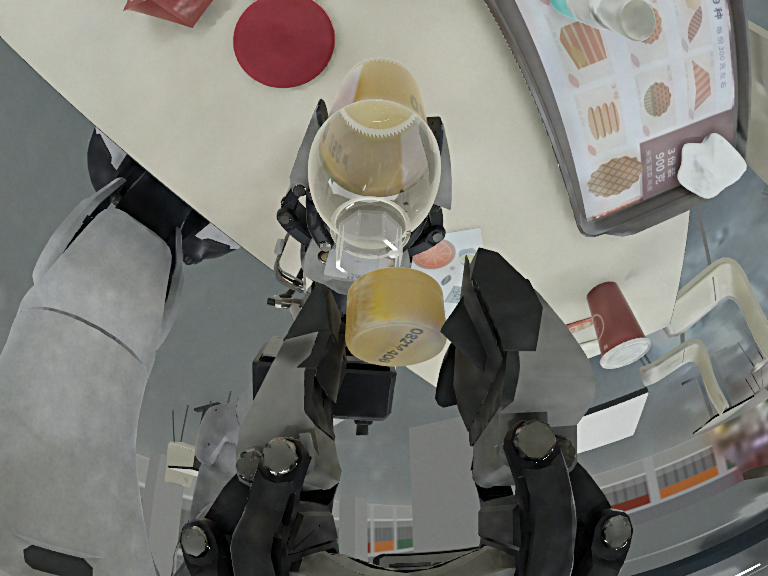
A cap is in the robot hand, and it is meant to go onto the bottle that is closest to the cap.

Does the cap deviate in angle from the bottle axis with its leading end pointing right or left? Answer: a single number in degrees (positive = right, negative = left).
0
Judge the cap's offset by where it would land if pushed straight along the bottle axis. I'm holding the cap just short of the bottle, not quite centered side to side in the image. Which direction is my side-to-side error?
Rightward.
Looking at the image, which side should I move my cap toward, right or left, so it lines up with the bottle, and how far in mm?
Left, 9 mm
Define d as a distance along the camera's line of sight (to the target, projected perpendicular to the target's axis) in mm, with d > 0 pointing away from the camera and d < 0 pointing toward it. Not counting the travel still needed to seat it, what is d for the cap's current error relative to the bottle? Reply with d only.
-2
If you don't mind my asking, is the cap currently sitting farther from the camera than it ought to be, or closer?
closer
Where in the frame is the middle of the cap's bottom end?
[395, 297]
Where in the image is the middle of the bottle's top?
[368, 261]
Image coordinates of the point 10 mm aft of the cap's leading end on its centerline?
[395, 325]
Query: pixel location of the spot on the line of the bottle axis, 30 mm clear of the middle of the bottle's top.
[365, 337]
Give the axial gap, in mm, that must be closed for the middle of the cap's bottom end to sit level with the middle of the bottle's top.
17 mm
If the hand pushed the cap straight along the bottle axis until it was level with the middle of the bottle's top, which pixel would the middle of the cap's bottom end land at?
[394, 257]
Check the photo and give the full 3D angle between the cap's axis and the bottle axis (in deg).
1
